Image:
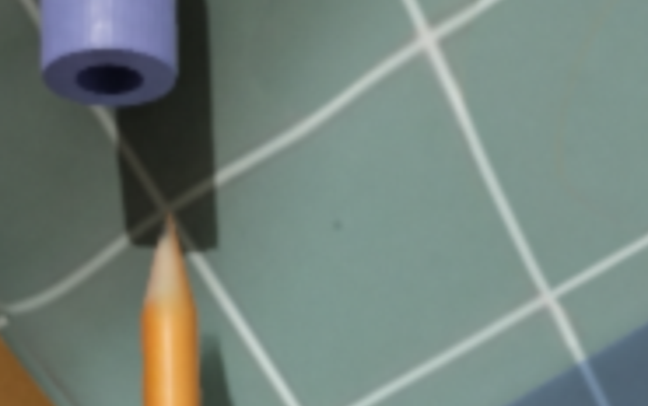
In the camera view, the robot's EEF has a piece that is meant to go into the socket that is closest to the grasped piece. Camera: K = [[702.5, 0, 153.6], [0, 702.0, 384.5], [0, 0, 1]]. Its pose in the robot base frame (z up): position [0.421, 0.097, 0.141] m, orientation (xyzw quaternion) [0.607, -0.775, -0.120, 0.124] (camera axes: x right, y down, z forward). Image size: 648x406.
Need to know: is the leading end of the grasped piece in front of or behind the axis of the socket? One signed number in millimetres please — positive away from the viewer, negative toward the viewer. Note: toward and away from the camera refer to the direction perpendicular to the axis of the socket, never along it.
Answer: 4.5
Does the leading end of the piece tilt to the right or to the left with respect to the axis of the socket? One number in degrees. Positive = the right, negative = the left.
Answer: -1
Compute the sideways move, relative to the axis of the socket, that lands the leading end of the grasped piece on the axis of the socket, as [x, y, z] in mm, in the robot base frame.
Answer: [3.2, 7.0, 4.1]
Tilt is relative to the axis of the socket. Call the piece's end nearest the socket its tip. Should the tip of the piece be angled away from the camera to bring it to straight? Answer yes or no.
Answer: no
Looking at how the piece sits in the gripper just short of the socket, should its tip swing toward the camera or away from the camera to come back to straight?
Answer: Its tip should swing 5° toward the camera.
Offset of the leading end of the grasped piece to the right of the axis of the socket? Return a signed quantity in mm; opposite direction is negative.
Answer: 7.4
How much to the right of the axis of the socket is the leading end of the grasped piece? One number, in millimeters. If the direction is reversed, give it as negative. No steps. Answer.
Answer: 7.4
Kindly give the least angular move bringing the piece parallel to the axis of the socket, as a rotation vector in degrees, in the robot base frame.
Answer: [-1, -5, 0]
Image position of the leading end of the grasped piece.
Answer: [166, 211]
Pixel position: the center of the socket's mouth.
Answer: [109, 80]
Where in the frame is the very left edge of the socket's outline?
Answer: [74, 80]
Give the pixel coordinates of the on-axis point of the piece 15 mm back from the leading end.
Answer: [169, 320]
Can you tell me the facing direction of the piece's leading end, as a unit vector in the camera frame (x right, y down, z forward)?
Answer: [-0.02, -1.00, 0.08]
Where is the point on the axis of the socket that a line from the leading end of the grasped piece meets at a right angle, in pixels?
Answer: [110, 202]
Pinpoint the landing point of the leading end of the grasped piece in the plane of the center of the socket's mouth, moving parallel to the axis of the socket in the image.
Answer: [165, 94]
